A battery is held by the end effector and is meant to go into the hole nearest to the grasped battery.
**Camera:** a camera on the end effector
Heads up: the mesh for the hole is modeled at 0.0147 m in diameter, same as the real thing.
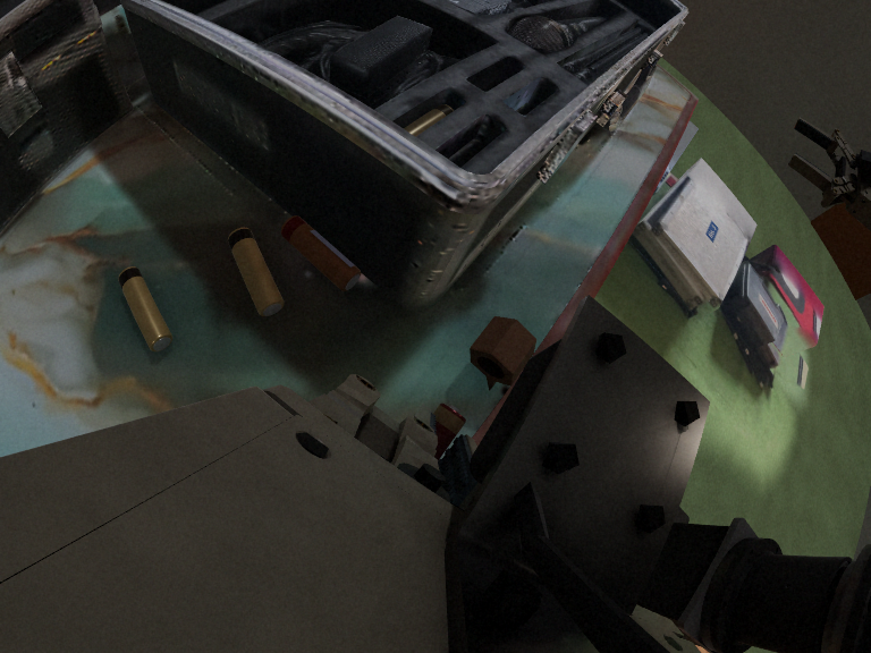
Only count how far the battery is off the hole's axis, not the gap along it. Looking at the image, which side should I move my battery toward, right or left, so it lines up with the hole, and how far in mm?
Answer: Right, 1.4 mm
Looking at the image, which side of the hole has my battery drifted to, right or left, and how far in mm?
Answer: Left, 1.4 mm
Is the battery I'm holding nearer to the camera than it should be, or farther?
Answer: It's farther than it should be.
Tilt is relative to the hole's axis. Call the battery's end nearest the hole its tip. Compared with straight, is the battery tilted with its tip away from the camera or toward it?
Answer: It's tilted with its tip toward the camera.
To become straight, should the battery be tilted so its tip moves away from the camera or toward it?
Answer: It should be tilted so its tip moves away from the camera.
